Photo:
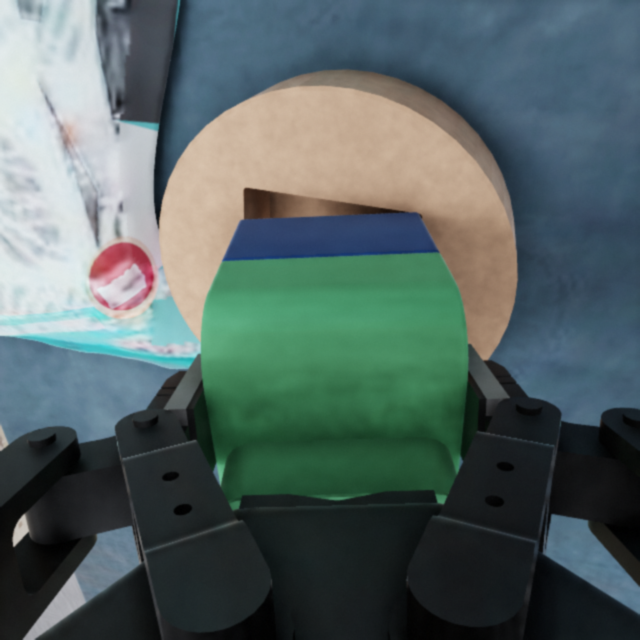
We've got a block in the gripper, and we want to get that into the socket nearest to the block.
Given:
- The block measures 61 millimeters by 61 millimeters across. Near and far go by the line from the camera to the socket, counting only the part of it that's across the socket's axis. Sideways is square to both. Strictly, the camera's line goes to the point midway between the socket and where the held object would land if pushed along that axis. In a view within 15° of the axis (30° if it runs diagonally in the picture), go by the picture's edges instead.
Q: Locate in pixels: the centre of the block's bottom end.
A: [331, 296]

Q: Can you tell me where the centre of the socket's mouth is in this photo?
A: [324, 280]

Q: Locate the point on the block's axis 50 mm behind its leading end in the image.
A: [334, 371]

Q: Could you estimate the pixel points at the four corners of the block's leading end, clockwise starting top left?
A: [238, 218], [419, 211], [413, 364], [256, 370]

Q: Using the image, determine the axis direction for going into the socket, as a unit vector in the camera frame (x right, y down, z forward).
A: [0.26, -0.52, 0.81]

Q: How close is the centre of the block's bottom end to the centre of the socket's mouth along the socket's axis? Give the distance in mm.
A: 9.8 mm

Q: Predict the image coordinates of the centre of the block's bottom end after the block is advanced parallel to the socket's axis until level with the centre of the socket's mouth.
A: [338, 283]

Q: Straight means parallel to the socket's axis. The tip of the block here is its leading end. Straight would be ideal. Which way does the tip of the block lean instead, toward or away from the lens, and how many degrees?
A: Away from the lens, 11°

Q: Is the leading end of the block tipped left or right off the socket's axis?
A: Left

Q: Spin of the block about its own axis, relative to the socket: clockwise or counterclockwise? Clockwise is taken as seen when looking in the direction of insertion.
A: Counterclockwise

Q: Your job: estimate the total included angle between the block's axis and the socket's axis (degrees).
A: 15°
